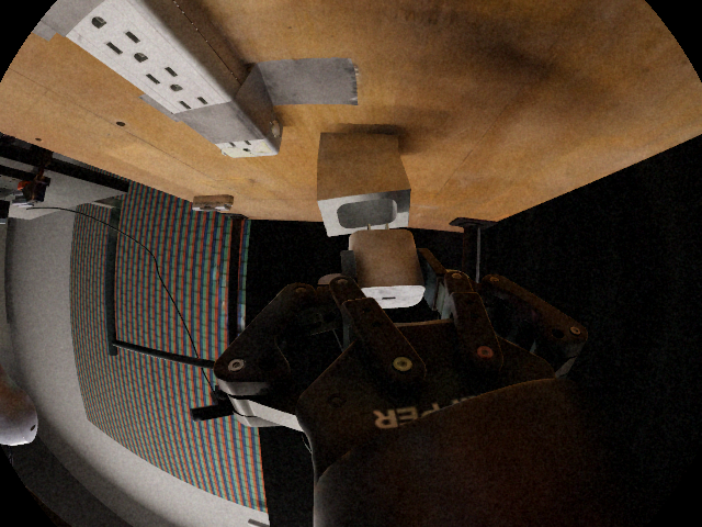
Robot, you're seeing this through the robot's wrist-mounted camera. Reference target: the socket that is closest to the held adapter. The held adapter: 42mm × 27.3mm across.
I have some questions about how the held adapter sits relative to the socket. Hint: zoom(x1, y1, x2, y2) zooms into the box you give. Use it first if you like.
zoom(280, 170, 470, 360)
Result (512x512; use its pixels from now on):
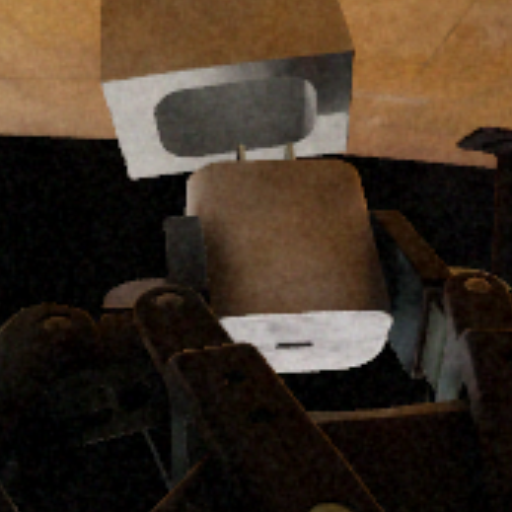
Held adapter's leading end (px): (263, 148)
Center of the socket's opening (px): (236, 118)
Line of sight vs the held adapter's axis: 47°
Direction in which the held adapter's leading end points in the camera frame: [-0.06, -0.81, 0.58]
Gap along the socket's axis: 10 mm
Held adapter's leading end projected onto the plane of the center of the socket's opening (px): (258, 119)
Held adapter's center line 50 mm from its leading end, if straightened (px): (292, 321)
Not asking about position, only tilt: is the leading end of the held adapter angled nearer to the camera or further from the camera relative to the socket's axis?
Further
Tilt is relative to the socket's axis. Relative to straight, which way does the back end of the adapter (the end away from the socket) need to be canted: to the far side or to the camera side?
Far side
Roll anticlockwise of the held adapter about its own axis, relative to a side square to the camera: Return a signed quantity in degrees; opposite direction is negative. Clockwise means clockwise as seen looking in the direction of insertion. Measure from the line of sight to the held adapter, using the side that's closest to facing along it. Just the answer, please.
-12
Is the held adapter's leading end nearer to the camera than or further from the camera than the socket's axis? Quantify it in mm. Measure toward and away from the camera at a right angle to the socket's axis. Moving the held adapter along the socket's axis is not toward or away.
Further, 2 mm
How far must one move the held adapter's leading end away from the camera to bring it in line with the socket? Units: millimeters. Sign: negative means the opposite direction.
-2
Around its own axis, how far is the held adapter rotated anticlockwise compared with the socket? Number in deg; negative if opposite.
-8
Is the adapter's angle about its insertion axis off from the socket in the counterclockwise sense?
No.
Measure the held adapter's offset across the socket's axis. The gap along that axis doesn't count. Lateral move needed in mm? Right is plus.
-6 mm
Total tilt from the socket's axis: 4°
